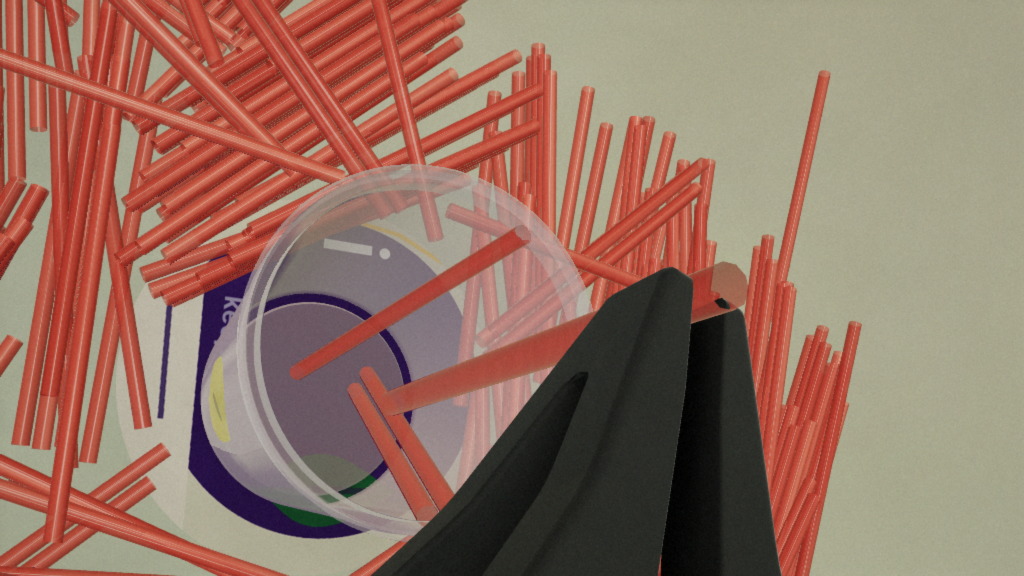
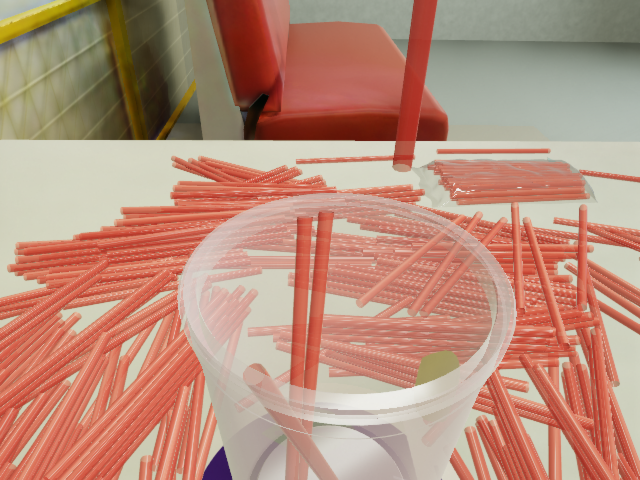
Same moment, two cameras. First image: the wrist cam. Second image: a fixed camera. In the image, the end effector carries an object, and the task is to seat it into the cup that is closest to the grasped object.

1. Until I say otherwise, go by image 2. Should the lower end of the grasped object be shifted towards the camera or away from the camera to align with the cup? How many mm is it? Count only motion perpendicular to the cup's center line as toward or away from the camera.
Towards, 20.5 mm

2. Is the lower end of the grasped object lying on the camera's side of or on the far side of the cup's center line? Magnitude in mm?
Far side, 20.5 mm

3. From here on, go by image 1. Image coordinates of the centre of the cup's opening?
(433, 347)

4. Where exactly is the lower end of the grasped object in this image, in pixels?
(391, 403)

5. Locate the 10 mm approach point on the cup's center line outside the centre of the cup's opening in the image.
(447, 341)

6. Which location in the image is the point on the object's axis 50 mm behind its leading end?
(477, 373)

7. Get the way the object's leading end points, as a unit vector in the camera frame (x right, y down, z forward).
[-0.40, 0.20, 0.90]

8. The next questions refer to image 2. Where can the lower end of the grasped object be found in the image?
(401, 167)

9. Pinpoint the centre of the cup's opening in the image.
(345, 271)

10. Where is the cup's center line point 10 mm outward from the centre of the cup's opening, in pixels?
(347, 242)

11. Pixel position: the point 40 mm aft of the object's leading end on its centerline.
(423, 17)

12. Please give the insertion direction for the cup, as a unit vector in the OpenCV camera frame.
[-0.02, 0.82, 0.57]

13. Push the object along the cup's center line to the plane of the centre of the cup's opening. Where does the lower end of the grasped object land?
(392, 236)

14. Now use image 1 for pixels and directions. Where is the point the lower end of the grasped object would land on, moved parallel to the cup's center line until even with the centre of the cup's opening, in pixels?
(361, 412)

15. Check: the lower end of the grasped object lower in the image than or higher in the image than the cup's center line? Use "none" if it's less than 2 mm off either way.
Lower

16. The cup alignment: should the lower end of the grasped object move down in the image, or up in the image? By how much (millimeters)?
Up, 8.7 mm
